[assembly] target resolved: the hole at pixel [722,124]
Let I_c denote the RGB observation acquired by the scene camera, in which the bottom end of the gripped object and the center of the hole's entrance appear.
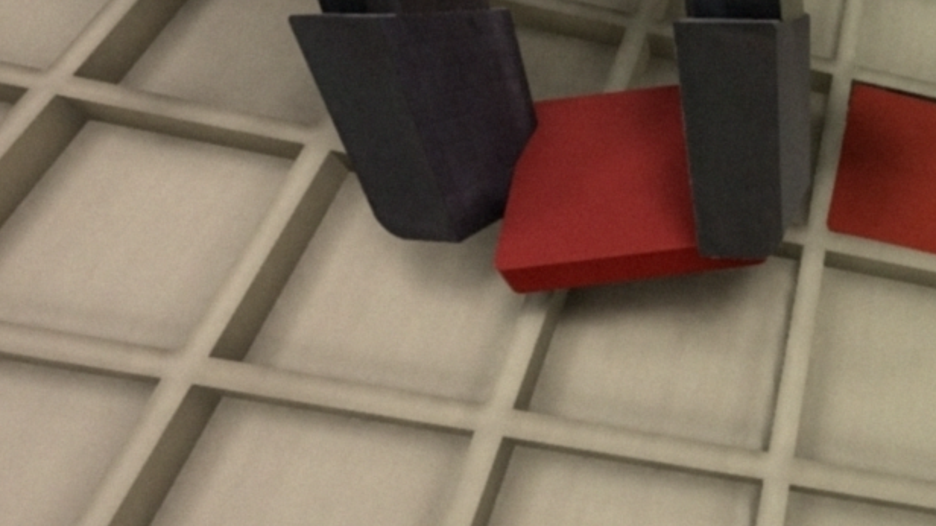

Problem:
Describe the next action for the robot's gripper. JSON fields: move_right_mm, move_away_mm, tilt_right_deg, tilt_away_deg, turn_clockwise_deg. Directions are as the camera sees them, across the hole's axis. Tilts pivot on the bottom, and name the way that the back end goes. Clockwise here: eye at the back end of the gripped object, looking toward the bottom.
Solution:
{"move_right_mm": 9.9, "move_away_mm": 15.0, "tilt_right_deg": 10, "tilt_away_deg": -11, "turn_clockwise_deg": 14}
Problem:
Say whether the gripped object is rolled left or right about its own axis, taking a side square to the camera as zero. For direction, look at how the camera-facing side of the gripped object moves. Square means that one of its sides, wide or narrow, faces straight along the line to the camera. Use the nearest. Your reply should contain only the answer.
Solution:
left
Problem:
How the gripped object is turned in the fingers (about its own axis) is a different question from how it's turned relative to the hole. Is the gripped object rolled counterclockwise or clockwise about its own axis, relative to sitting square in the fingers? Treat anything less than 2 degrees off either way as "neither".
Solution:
counterclockwise
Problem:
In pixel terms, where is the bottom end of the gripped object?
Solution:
x=645, y=190
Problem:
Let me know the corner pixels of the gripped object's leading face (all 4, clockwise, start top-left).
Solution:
x=544, y=130, x=753, y=105, x=768, y=263, x=511, y=294
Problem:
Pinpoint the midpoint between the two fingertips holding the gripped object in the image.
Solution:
x=611, y=195
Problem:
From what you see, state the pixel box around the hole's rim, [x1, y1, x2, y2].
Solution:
[591, 31, 834, 226]
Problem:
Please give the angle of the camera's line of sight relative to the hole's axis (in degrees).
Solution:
45 degrees
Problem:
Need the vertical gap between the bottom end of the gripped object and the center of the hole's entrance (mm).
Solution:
6 mm
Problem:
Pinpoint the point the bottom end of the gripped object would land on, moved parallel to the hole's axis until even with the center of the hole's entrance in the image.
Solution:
x=651, y=221
